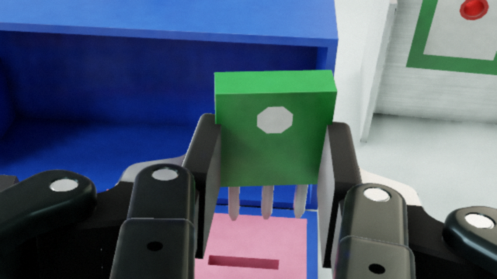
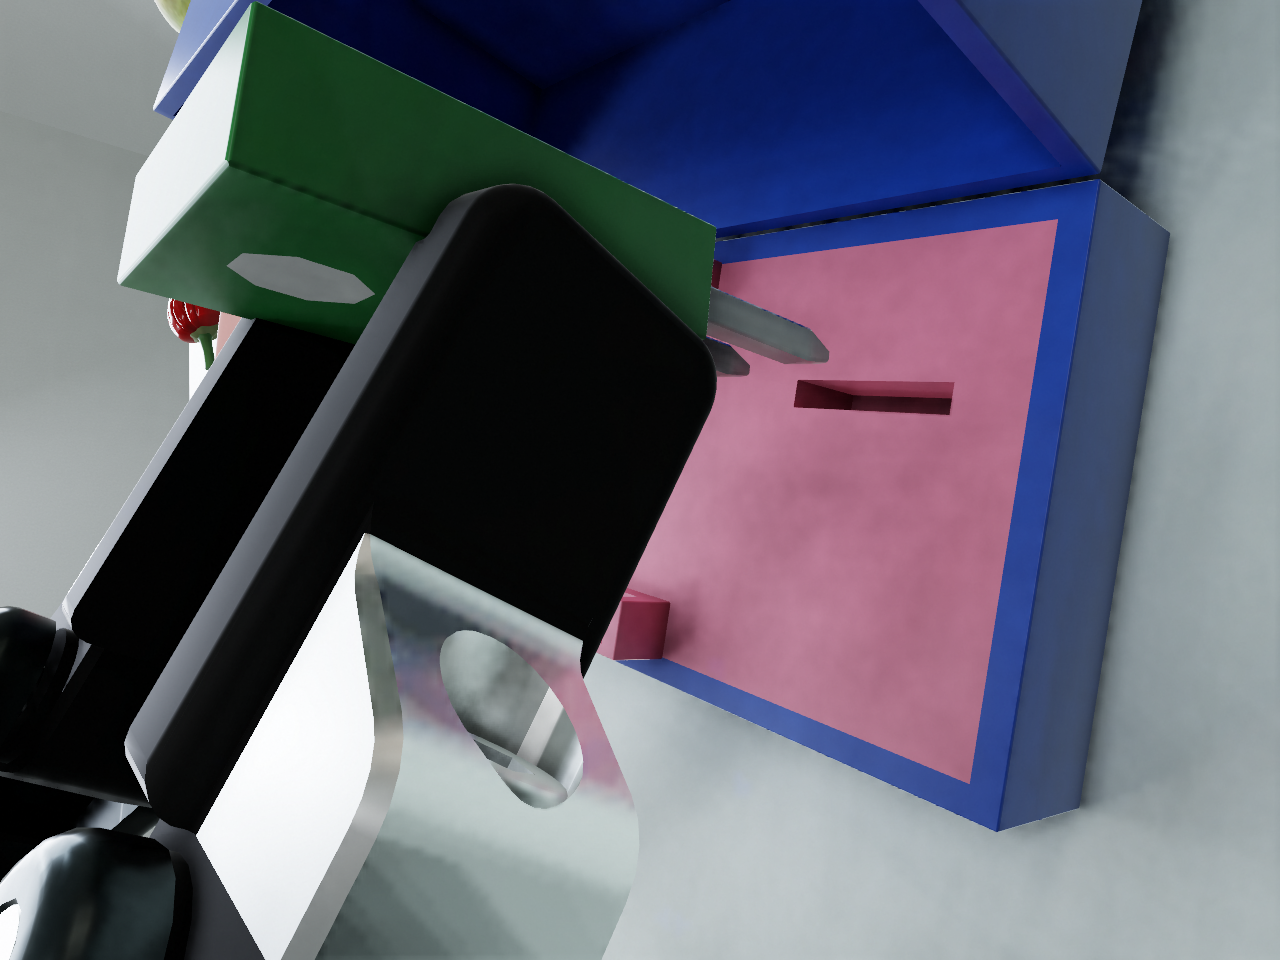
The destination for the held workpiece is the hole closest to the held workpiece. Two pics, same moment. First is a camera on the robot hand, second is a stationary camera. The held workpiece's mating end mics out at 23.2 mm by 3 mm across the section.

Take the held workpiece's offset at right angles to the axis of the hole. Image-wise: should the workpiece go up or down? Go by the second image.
Up

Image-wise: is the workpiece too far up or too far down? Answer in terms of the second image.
Too far down

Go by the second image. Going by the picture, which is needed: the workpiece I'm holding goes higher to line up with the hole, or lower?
higher

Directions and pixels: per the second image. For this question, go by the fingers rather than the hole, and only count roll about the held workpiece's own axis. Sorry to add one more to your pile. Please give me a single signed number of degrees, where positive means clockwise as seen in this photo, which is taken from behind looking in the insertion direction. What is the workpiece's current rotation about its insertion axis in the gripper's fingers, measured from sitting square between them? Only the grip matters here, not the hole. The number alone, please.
-9

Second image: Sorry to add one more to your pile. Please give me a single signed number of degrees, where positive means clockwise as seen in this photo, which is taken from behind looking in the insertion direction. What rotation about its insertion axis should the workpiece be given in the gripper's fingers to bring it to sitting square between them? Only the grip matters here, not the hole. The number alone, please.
9

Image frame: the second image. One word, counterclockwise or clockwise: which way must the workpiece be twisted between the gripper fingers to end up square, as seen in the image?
clockwise

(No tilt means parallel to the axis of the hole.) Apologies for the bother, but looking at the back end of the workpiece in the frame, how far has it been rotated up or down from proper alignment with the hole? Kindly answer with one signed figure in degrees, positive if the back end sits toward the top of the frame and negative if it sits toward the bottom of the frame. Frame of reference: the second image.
+3°

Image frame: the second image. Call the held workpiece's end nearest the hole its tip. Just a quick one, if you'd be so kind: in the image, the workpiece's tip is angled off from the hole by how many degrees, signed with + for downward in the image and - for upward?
+3°

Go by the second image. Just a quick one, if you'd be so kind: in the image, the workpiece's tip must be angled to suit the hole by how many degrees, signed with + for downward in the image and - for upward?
-3°

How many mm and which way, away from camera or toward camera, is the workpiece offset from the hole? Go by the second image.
7.3 mm toward the camera.

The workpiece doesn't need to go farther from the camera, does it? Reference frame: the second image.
Yes, it does.

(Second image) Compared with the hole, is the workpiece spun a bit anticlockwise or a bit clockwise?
anticlockwise

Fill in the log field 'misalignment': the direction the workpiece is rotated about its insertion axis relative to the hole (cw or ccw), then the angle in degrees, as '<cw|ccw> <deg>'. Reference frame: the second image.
ccw 8

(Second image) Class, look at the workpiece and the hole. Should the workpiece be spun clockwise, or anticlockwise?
clockwise
